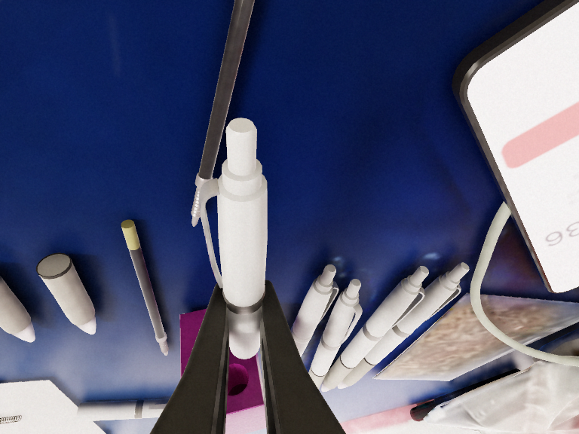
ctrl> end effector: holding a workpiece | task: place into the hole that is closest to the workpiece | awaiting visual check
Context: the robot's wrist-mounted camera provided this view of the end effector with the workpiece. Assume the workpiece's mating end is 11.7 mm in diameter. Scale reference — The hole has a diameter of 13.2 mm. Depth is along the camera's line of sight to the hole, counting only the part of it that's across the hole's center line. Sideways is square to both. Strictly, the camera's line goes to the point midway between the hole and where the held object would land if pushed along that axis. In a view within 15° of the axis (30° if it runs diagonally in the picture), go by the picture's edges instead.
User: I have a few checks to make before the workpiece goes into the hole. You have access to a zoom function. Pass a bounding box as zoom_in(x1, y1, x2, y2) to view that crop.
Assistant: zoom_in(180, 274, 340, 434)
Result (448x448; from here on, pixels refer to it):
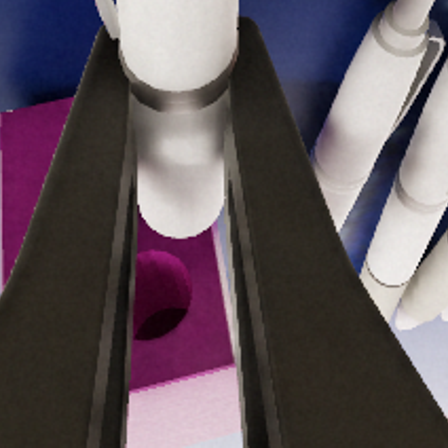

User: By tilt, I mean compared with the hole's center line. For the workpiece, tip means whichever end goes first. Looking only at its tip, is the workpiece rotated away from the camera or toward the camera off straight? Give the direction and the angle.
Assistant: Away from the camera, 6°

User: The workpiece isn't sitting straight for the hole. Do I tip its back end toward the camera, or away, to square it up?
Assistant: Away

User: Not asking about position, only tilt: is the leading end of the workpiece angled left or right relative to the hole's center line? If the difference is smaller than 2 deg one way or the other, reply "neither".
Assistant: left

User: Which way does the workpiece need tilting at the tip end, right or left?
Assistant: Right

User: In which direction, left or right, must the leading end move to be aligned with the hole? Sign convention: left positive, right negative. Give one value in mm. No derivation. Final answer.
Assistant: 9

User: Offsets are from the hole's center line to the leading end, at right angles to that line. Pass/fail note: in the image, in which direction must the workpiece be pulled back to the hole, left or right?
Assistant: Left

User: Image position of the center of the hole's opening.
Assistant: [148, 294]

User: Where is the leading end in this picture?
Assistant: [181, 194]

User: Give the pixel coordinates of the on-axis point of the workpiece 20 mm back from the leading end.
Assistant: [179, 130]

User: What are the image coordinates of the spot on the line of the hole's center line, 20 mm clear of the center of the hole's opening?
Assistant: [126, 239]

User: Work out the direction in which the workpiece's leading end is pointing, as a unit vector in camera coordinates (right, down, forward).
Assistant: [-0.08, 0.65, 0.76]

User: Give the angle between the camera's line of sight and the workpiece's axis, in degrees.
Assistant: 21

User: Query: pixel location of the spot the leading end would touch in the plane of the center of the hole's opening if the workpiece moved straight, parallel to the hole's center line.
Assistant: [203, 273]
